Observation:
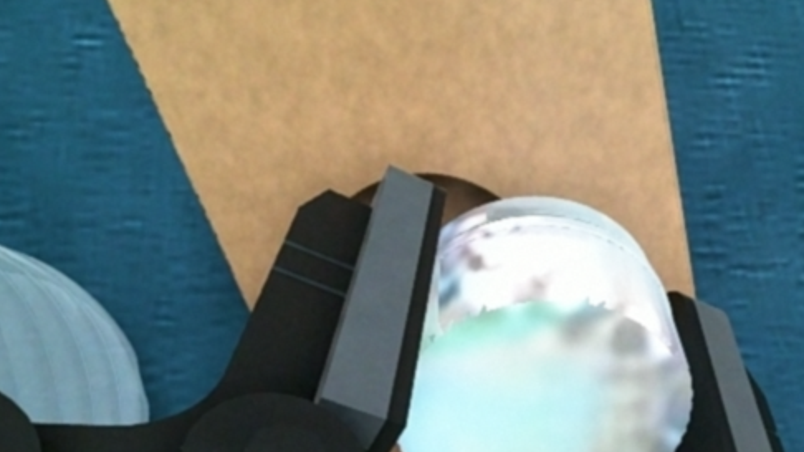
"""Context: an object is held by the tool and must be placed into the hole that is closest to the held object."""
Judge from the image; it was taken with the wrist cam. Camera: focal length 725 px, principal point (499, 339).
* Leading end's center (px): (529, 313)
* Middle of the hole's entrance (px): (429, 293)
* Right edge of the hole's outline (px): (550, 299)
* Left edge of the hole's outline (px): (308, 286)
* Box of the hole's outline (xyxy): [310, 173, 548, 396]
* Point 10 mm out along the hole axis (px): (424, 320)
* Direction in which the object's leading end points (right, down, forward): [-0.04, -0.60, 0.80]
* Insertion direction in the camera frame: [-0.01, -0.45, 0.89]
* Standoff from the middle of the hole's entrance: 26.1 mm
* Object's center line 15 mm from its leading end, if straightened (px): (536, 374)
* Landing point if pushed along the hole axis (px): (520, 242)
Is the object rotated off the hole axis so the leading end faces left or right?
Left
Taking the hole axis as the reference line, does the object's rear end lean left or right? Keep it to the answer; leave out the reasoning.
Right
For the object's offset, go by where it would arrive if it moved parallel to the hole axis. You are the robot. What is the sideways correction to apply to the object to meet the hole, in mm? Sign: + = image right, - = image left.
-13.8 mm
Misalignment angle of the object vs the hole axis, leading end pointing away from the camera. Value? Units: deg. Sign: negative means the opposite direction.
-9.8
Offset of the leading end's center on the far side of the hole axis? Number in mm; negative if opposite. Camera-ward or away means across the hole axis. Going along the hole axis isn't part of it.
-9.2
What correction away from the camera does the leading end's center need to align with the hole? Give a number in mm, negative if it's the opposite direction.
+9.2
